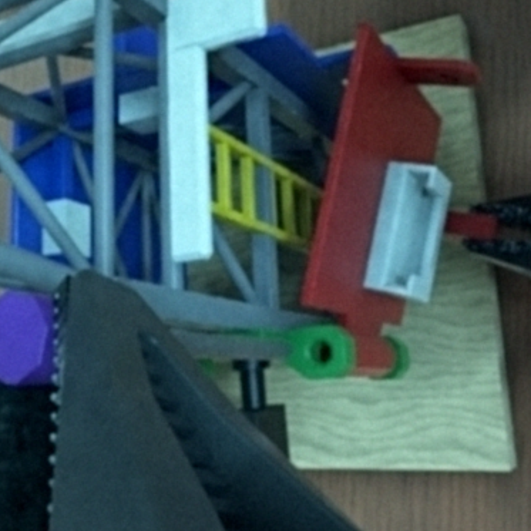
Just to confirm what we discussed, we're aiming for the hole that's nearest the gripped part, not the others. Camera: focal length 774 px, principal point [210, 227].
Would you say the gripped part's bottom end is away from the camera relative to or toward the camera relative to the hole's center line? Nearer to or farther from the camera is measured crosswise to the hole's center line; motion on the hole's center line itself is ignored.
away

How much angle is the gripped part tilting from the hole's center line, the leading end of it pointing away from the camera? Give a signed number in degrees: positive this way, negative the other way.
1

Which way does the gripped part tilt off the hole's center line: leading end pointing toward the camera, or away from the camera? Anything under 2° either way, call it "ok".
ok

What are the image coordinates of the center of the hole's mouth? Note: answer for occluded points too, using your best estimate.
[318, 352]

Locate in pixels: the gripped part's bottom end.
[290, 350]

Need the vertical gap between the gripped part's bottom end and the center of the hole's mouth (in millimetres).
2 mm

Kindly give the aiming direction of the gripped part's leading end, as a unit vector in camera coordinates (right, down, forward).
[0.48, 0.15, 0.87]

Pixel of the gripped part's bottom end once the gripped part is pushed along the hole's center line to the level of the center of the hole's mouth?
[292, 350]

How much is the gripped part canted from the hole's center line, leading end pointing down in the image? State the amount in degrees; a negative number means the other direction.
-1

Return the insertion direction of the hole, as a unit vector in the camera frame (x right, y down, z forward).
[0.49, 0.17, 0.86]
